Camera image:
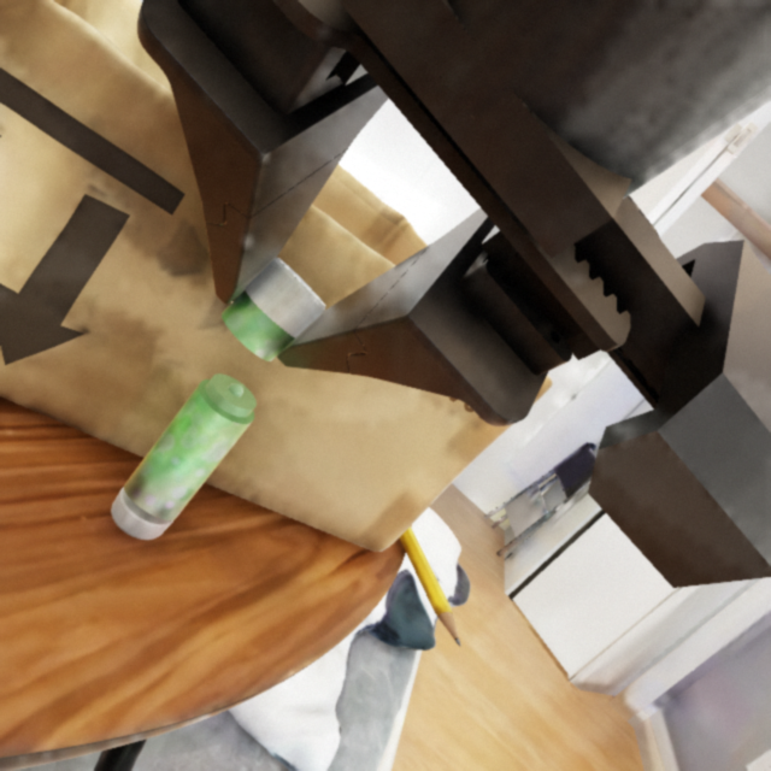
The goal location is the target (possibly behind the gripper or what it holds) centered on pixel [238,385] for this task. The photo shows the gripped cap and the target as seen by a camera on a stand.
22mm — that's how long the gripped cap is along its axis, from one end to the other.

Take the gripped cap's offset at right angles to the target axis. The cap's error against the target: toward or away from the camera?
Toward
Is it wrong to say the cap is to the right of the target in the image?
Yes
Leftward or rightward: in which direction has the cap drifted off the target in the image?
Leftward
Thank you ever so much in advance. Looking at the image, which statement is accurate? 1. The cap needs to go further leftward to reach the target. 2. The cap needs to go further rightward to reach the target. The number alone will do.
2
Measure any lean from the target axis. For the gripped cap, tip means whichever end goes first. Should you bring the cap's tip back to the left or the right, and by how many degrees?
The right, 7°
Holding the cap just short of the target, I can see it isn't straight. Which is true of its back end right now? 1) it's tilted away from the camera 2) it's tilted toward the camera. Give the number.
1
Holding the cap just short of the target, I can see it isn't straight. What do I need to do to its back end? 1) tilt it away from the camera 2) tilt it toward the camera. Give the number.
2
